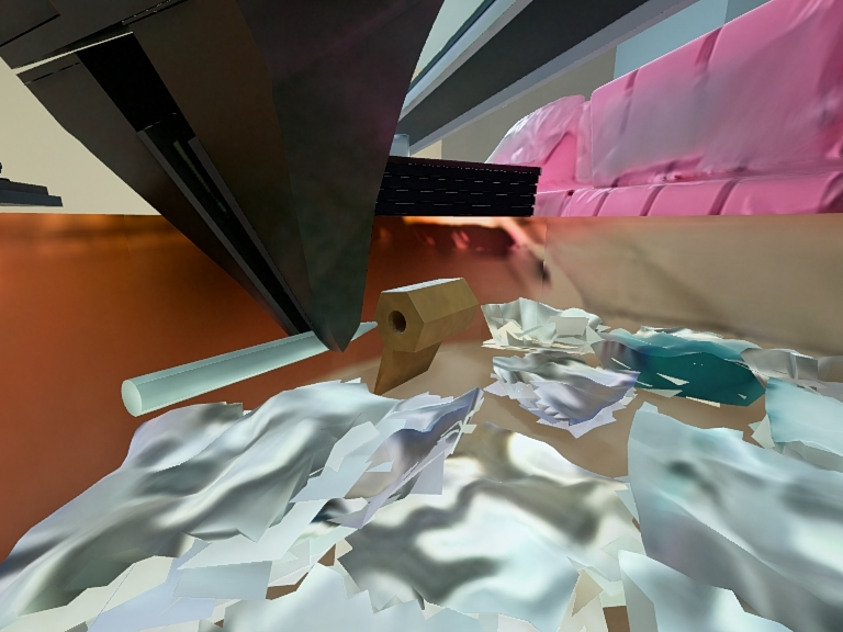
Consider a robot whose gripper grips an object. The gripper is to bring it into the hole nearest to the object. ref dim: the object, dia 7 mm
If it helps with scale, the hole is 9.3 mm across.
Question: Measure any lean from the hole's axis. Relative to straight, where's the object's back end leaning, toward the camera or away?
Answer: It's leaning toward the camera.

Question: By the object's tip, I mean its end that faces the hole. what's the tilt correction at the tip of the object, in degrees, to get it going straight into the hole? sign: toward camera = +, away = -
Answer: +10°

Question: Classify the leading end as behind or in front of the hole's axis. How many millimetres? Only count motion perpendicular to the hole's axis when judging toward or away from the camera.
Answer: in front, 0.5 mm

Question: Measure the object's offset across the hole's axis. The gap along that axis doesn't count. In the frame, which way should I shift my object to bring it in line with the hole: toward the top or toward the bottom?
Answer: bottom
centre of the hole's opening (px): (396, 322)
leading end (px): (375, 324)
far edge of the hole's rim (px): (388, 324)
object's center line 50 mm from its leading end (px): (260, 359)
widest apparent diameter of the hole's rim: 24 px
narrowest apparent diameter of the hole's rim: 17 px
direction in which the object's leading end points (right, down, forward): [0.47, -0.16, 0.87]
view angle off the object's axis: 37°
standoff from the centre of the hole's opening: 11.5 mm
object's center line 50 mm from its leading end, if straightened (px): (242, 365)
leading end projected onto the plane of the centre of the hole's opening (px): (396, 317)
